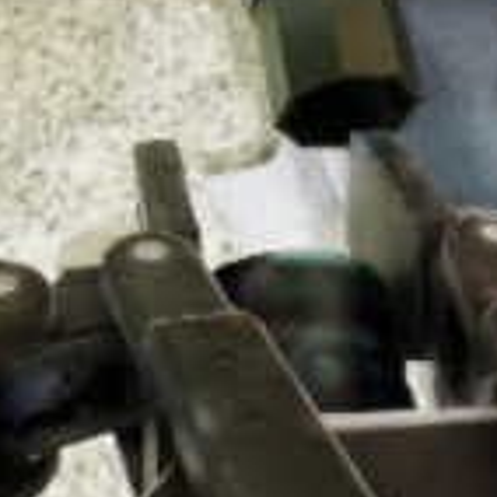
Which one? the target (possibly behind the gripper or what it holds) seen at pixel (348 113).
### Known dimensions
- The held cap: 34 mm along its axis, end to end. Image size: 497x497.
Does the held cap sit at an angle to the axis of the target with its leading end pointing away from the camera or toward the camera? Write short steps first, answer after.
Leading end at (283,303)
10 mm back along its center line: (294,363)
If it were straight, that would be at (294,367)
The difference has a component of 3.1 px toward the camera
At about 2.19 px/mm, that's 3.1 / 2.19 = 1.4 mm
Its rear end leans asin(1.4 / 10) = 8° that way, so its leading end points away from the camera
=> away
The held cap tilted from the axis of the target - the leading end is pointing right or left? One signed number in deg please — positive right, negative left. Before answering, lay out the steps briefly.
Leading end at (283,303)
10 mm back along its center line: (294,363)
If it were straight, that would be at (294,367)
The difference has a component of 1.3 px right
At about 6.88 px/mm, that's 1.3 / 6.88 = 0.2 mm
Its rear end leans asin(0.2 / 10) = 1° that way, so its leading end points left
=> -1
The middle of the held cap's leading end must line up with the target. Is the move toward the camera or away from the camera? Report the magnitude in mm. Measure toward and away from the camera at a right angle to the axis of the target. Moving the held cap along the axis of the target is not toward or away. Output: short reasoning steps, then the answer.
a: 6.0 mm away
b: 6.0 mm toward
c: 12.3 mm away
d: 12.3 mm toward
Leading end at (283,303), target at (348,113)
Gap along the axis ≈ 34.7 mm
Pushed straight on, it lands at (252,113)
Its miss has a component of 18.0 px toward the camera
Scale that way ≈ 3.02 px/mm
Offset = 18.0 / 3.02 = 6.0 mm
=> a
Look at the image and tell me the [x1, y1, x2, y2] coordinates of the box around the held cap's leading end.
[182, 248, 386, 351]
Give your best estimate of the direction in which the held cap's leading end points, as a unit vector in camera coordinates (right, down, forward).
[-0.04, -0.76, 0.65]
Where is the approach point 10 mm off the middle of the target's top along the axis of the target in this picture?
(359,163)
